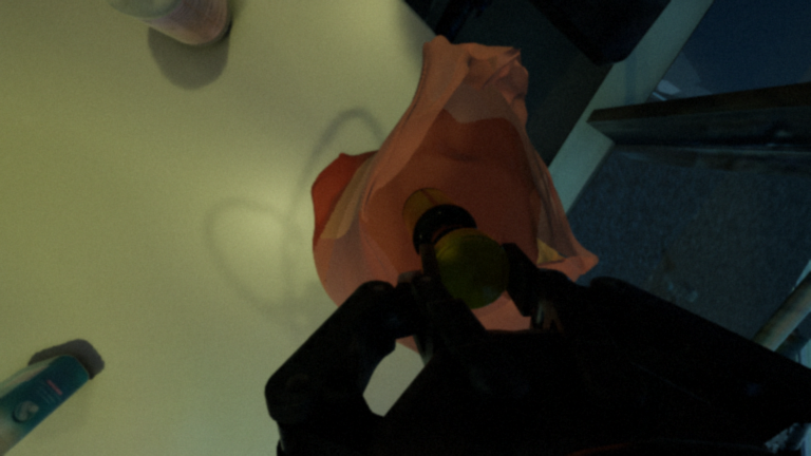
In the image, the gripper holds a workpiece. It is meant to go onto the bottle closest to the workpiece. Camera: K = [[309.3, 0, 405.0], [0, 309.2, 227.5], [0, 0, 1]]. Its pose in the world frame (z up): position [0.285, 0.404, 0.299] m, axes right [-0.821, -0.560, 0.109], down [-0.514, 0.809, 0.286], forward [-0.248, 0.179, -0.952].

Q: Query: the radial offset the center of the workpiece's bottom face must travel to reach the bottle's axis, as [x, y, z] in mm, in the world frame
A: [-6.7, 2.8, 0.0]
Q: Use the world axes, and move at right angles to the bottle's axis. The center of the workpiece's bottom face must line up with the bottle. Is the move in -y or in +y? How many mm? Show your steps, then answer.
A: Move right ≈ 3.9 mm, along [-0.83, -0.56, 0.00]
Move down in the image ≈ 6.1 mm, along [-0.56, 0.83, 0.00]
y: 3.9 × -0.56 + 6.1 × 0.83 = 2.9 mm
Final answer: +y, 2.9 mm
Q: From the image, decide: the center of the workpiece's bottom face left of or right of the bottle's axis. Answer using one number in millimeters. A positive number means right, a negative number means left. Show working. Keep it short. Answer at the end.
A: Leading end at [465, 262], bottle at [455, 249]
Gap along the axis ≈ 34.8 mm
Pushed straight on, it lands at [450, 241]
Its miss has a component of 5.8 px left
Scale that way ≈ 1.48 px/mm
Offset = 5.8 / 1.48 = 3.9 mm
Final answer: -3.9
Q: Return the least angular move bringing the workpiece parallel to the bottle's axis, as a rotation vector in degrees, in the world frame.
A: [5, -3, 0]
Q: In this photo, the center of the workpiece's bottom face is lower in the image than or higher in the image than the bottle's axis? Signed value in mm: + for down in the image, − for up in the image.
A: -6.1
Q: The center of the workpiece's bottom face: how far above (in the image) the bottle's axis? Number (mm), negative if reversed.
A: 6.1
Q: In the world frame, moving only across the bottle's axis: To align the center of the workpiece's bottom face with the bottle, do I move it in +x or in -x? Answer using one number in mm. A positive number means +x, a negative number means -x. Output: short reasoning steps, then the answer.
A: Move right ≈ 3.9 mm, along [-0.83, -0.56, 0.00]
Move down in the image ≈ 6.1 mm, along [-0.56, 0.83, 0.00]
x: 3.9 × -0.83 + 6.1 × -0.56 = -6.7 mm
Final answer: -6.7
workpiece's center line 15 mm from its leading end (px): [471, 275]
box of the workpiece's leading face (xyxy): [429, 228, 501, 293]
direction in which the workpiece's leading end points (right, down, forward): [-0.02, -0.33, 0.95]
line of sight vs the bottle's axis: 26°
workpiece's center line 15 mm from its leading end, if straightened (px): [474, 273]
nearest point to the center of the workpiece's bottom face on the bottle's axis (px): [471, 272]
